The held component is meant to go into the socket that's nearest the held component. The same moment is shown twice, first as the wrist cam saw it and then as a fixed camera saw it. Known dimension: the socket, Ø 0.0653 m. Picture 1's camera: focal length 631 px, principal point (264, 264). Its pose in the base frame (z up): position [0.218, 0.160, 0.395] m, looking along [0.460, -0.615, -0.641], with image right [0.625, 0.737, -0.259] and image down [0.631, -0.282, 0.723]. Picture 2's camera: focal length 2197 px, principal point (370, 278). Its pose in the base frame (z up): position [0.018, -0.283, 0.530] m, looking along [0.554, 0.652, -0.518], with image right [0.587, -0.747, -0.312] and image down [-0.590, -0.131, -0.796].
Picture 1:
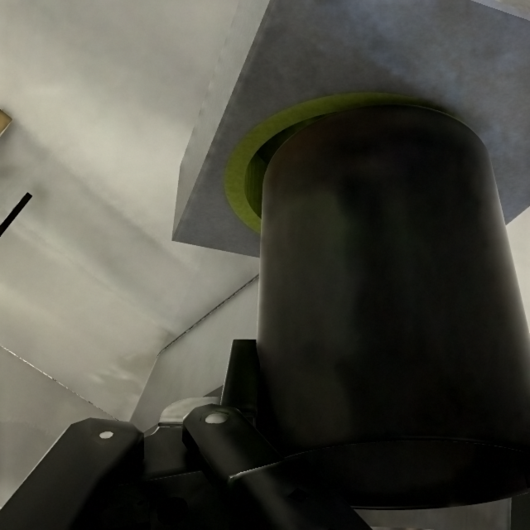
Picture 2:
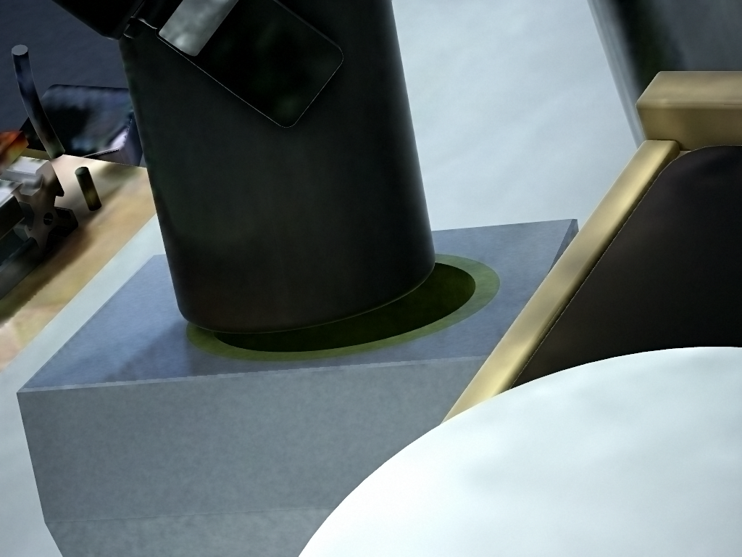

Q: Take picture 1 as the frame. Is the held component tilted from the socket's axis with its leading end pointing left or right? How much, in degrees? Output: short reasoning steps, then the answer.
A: Leading end at (373, 181)
50 mm back along its center line: (387, 341)
If it were straight, that would be at (386, 343)
The difference has a component of 1.2 px right
At about 4.14 px/mm, that's 1.2 / 4.14 = 0.3 mm
Its tail end leans asin(0.3 / 50) = 0° that way
Final answer: 0 deg
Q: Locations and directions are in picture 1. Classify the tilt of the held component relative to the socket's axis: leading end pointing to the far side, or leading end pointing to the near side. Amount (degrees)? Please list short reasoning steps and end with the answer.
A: If it were straight, the held component would be seen about 53° from end-on
It's seen about 51° from end-on
Its tail end leans 53 - 51 = 2° to the near side, so its leading end points to the far side
Final answer: 2 deg to the far side
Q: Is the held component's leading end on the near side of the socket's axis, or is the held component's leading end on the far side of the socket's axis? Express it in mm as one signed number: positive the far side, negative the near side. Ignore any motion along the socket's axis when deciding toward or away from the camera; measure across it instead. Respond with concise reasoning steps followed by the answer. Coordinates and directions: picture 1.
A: Picture 1: leading end at (373, 181), socket at (351, 187)
Picture 2: leading end at (308, 289), socket at (342, 303)
Let g be the gap along the axis, d the offset away from picture 1's camera, and s the offset to the right in picture 1
s ≈ 6.4 mm
In picture 1 it looks -1.2 mm out along the axis: 0.8 g + 0.6 d - 0.01 s = -1.2
In picture 2 it looks -7.6 mm across the axis (right is positive): 0.98 d - 0.22 s = -7.6
Solving: g = 3.3 mm, d = -6.3 mm
Final answer: -6.3
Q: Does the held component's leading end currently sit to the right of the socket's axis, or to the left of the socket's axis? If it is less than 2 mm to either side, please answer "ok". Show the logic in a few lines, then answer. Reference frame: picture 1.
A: Leading end at (373, 181), socket at (351, 187)
Gap along the axis ≈ 3.4 mm
Pushed straight in, it lands at (372, 172)
Its miss has a component of 22.0 px right
Scale that way ≈ 3.44 px/mm
Offset = 22.0 / 3.44 = 6.4 mm
Final answer: Right
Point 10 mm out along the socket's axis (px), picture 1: (353, 214)
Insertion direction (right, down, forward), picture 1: [0.02, -0.87, 0.50]
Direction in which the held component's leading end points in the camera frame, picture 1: [0.02, -0.85, 0.52]
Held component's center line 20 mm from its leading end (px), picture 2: (293, 212)
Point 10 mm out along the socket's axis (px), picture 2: (335, 264)
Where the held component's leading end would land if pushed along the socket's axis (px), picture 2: (310, 303)
